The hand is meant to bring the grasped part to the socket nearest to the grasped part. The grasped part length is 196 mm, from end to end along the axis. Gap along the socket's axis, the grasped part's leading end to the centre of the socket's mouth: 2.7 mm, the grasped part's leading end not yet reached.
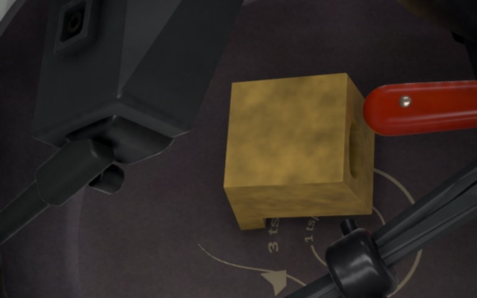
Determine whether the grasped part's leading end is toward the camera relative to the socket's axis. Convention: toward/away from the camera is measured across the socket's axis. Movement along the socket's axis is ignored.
no

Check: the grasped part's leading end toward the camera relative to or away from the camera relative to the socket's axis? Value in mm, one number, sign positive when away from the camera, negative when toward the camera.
6

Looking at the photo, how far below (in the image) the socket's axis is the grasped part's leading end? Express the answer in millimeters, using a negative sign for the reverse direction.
-13

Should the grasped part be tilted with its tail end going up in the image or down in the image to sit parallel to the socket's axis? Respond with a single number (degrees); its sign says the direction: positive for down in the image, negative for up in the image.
0.3
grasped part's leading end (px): [363, 112]
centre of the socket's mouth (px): [354, 148]
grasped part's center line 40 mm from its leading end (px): [471, 103]
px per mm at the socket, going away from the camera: 0.7
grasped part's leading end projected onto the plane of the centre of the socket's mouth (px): [356, 112]
